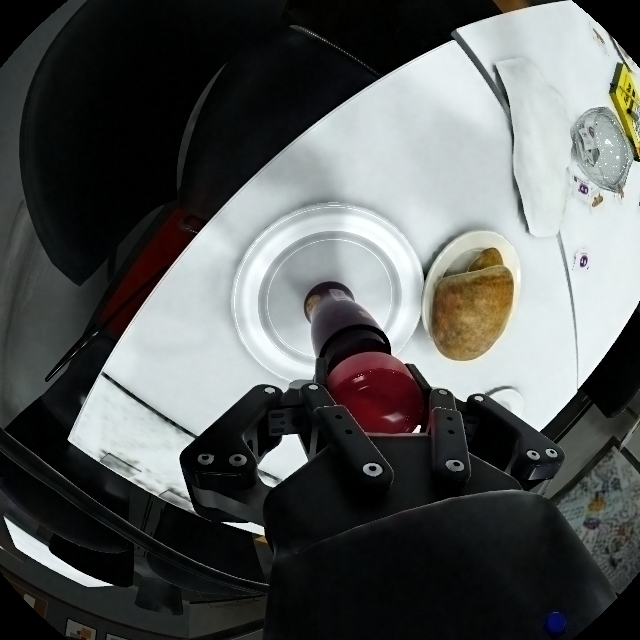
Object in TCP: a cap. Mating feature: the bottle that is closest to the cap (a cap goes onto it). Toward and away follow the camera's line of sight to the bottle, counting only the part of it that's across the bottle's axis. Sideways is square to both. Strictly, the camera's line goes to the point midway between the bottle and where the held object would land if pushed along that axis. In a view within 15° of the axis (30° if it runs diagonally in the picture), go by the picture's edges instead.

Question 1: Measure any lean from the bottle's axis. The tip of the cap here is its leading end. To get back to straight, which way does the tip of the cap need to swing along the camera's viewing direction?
Toward the camera
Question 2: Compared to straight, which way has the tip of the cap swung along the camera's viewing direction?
Away from the camera
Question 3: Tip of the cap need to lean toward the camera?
Yes
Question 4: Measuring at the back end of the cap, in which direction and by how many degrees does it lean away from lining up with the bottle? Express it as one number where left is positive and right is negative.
+5°
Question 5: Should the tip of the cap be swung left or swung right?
It should be swung left.
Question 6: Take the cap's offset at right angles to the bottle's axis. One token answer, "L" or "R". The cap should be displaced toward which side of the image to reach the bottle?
R
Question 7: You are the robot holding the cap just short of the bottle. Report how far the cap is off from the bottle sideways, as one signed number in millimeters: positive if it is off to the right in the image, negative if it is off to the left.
-2 mm
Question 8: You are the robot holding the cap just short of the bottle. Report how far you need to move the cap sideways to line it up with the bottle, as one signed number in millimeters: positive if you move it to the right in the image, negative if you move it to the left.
+2 mm
